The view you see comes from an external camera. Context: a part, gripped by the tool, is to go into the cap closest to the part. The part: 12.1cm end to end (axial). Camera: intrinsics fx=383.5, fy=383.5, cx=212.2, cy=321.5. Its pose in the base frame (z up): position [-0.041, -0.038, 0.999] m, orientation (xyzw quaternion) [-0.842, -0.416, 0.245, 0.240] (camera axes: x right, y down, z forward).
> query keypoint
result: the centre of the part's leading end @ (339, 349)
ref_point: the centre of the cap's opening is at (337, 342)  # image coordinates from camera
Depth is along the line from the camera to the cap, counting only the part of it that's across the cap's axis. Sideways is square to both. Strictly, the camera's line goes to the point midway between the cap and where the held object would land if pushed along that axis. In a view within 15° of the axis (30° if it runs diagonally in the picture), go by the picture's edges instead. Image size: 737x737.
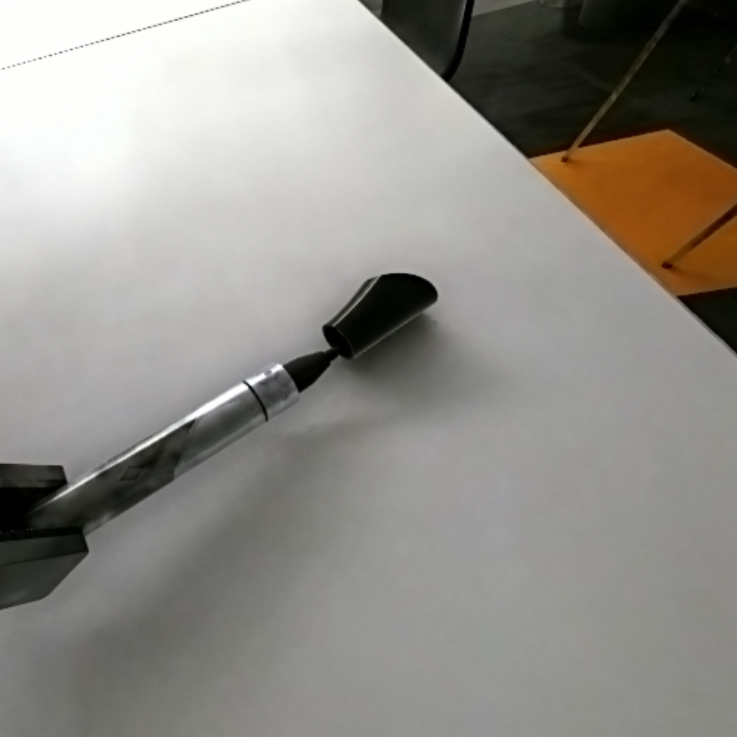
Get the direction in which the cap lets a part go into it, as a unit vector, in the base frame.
[0.00, 1.00, 0.02]
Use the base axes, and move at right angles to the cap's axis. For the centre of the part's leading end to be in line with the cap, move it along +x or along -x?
-x
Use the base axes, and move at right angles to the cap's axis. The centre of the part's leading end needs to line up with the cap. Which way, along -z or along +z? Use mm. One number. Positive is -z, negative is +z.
2
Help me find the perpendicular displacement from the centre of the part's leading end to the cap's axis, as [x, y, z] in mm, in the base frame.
[-3.6, 0.0, -2.0]
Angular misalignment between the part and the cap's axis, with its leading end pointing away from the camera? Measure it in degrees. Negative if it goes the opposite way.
5
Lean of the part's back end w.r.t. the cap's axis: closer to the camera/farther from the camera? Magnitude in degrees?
Closer, 5°
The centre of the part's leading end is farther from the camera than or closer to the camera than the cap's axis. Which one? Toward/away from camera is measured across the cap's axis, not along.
Closer
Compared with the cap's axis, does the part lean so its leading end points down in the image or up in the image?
Down
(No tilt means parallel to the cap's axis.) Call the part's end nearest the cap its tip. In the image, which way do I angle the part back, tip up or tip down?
Tip up
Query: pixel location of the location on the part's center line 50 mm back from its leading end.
(218, 423)
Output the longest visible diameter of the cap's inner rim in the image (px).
39 px
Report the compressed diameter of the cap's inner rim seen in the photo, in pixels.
15 px
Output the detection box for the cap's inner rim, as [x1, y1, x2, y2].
[324, 326, 352, 357]
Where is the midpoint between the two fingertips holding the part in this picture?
(55, 529)
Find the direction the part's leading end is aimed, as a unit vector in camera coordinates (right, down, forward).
[0.86, -0.45, 0.25]
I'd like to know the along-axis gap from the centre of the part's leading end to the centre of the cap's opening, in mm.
3 mm
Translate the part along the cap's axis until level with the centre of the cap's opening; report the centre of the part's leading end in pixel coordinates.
(345, 345)
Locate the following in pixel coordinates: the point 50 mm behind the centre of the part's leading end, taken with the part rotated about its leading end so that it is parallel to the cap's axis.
(224, 435)
